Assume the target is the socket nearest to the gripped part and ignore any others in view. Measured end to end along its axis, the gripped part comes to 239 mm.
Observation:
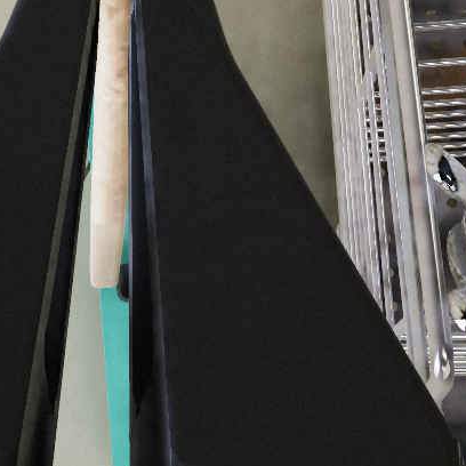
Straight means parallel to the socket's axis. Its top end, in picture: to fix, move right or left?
left

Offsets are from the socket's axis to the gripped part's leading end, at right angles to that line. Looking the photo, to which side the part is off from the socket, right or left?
Left

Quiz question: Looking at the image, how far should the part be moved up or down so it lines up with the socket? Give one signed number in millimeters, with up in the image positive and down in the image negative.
-2 mm
